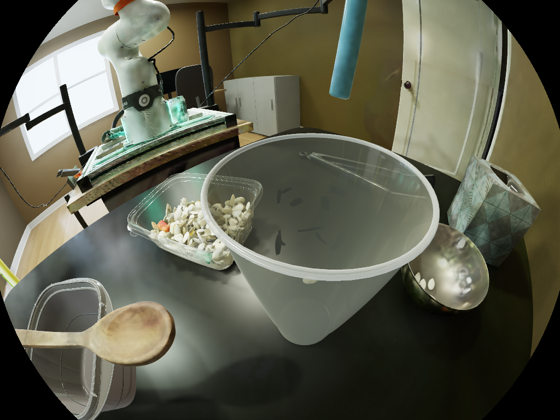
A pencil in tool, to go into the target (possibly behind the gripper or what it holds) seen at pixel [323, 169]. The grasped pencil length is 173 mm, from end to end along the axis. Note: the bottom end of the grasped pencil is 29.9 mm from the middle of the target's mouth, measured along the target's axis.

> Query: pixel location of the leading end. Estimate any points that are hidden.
(338, 97)

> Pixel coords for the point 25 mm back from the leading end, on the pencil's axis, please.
(352, 27)

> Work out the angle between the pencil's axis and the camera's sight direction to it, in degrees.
85°

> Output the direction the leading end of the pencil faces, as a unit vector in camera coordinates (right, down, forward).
[-0.12, 0.75, 0.65]

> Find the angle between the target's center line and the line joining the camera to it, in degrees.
62°

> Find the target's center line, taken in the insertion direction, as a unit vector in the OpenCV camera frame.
[0.05, 0.77, 0.64]

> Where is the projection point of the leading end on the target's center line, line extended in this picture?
(327, 95)

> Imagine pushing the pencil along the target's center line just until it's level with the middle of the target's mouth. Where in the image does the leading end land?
(332, 175)

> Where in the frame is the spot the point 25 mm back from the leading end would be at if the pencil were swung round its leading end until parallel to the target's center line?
(339, 24)

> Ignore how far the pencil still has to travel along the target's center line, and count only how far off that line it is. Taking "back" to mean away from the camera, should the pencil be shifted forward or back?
back

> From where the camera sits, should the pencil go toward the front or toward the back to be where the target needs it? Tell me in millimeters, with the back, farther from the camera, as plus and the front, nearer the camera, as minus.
+4.0 mm

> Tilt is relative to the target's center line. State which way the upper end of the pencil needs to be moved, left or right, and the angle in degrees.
Left, 10 degrees

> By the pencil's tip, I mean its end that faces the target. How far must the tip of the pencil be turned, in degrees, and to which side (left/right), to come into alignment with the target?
10 degrees, right

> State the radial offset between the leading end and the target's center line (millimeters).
5.6 mm
